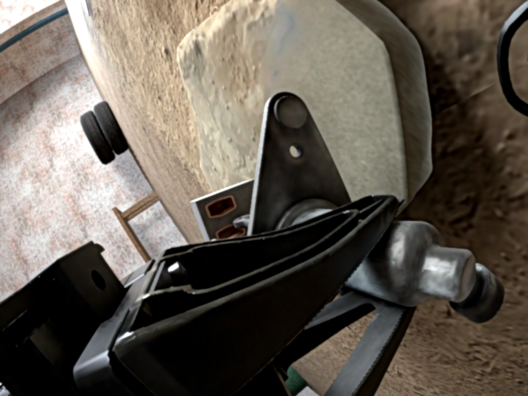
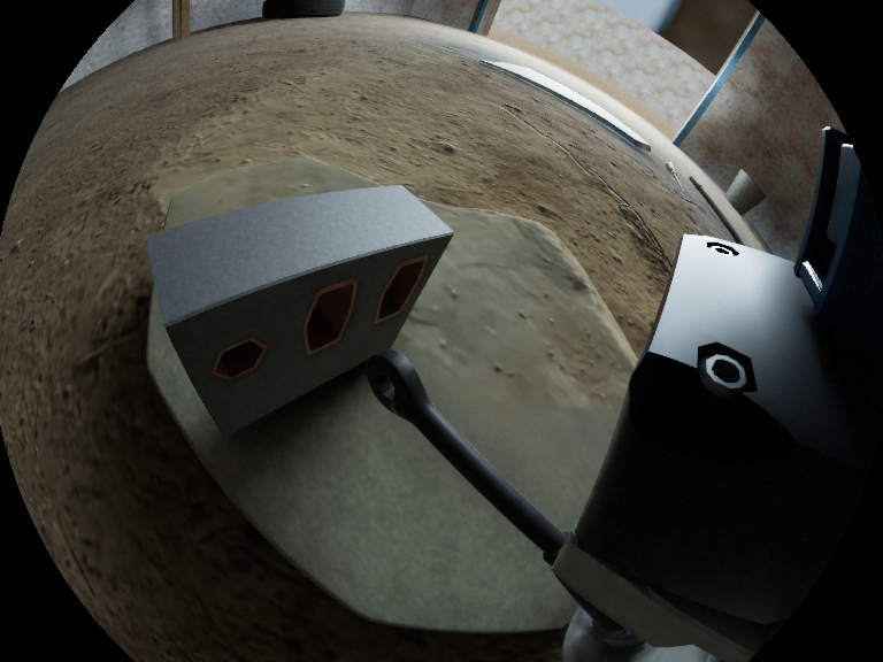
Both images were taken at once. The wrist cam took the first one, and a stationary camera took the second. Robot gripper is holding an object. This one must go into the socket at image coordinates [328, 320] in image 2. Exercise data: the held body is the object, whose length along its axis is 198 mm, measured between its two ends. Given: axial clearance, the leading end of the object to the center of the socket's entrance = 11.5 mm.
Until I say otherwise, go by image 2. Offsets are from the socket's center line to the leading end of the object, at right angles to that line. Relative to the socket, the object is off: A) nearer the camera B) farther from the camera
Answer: B
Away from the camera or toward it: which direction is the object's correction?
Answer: Toward the camera.
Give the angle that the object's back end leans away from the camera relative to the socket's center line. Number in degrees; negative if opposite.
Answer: -2.2
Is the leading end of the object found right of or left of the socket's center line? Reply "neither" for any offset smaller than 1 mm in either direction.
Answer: right
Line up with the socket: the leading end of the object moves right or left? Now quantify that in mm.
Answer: left, 3.6 mm
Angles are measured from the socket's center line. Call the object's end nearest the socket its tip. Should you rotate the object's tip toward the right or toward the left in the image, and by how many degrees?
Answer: Toward the right, 2.4°
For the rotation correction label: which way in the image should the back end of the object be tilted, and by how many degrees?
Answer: Left, 2.4°
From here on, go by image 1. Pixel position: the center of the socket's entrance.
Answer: (230, 233)
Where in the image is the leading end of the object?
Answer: (241, 220)
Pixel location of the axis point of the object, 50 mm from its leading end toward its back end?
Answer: (263, 223)
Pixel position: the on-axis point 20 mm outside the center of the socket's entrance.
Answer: (238, 235)
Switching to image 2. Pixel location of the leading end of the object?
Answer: (373, 358)
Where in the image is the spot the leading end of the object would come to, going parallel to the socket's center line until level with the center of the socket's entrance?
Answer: (350, 328)
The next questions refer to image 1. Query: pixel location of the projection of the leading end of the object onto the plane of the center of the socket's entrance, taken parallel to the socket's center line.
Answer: (236, 219)
